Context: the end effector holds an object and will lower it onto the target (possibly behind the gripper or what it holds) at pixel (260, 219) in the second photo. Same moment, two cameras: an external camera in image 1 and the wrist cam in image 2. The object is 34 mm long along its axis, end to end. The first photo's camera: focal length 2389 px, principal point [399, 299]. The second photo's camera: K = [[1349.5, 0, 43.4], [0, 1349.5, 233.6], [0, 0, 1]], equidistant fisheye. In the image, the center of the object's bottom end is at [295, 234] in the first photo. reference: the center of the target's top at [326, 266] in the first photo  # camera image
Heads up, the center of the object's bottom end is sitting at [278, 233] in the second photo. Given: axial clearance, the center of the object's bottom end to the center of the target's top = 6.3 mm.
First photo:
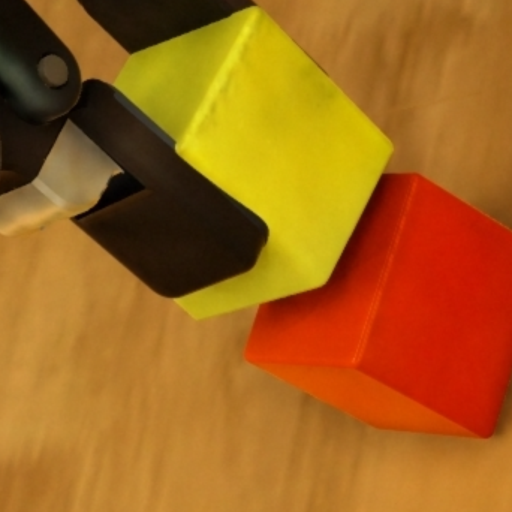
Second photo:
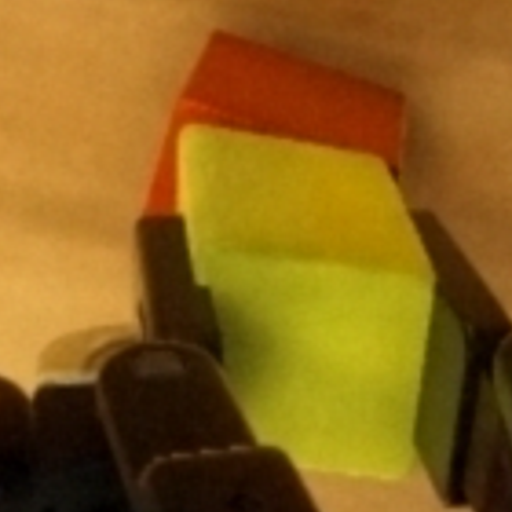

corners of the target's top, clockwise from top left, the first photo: [299, 172], [418, 170], [354, 368], [236, 359]
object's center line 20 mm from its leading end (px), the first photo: [213, 155]
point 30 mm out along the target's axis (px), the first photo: [187, 189]
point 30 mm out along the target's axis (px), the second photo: [230, 321]
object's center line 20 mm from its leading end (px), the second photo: [299, 308]
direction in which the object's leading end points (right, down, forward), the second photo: [0.02, -0.47, 0.88]
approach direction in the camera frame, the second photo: [0.26, -0.42, 0.87]
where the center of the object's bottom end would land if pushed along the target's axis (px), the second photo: [283, 214]
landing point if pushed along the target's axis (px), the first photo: [323, 250]

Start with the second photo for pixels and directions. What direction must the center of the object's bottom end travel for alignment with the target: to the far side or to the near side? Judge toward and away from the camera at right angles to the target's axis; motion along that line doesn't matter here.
far side

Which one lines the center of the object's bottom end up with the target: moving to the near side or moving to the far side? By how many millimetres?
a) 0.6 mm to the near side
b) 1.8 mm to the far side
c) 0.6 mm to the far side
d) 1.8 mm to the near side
b

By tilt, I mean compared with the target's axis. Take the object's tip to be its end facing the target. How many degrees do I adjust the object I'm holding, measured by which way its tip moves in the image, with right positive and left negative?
14°

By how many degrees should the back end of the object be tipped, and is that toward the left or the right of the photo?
14°, toward the left.

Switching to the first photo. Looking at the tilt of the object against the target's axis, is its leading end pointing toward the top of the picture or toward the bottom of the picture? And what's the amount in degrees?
down, 13°

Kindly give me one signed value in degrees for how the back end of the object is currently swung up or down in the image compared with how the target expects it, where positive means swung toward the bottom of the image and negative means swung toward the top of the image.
-13°
